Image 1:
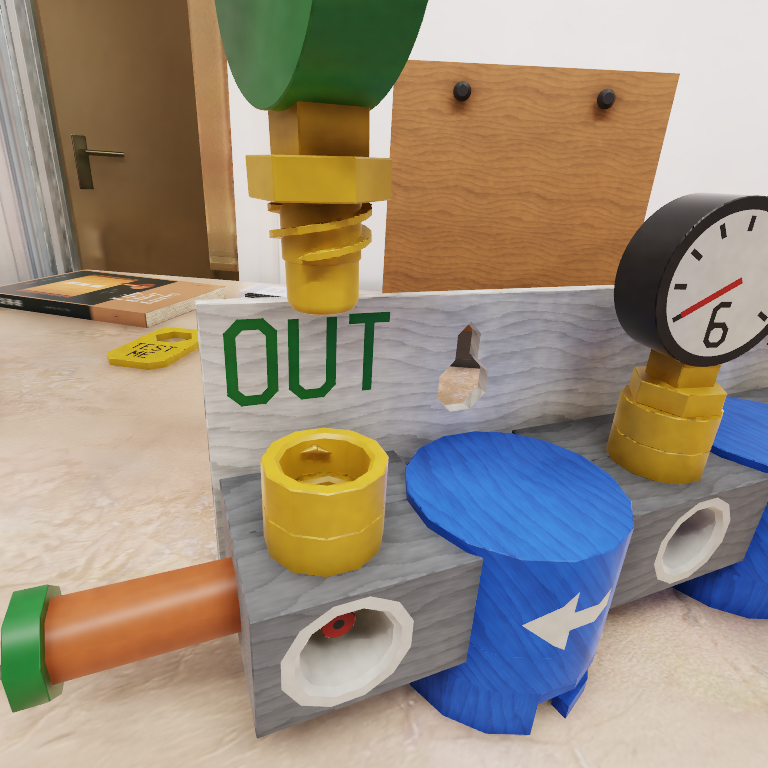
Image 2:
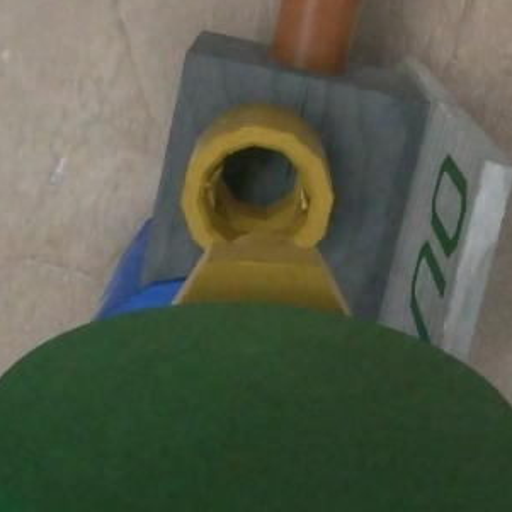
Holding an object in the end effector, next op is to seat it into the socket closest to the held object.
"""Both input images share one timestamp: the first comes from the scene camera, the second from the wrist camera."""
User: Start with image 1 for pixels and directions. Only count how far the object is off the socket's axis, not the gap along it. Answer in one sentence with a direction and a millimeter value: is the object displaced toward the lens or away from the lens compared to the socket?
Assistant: It is displaced 2.1 mm away from the lens.
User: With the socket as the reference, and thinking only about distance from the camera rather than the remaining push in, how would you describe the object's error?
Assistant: Further from the camera than the target
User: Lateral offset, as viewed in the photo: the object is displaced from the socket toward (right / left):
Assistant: Left
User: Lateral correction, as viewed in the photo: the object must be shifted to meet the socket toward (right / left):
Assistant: Right
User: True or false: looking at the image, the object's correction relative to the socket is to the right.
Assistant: True
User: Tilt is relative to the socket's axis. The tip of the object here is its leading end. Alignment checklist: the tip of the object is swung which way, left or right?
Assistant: right
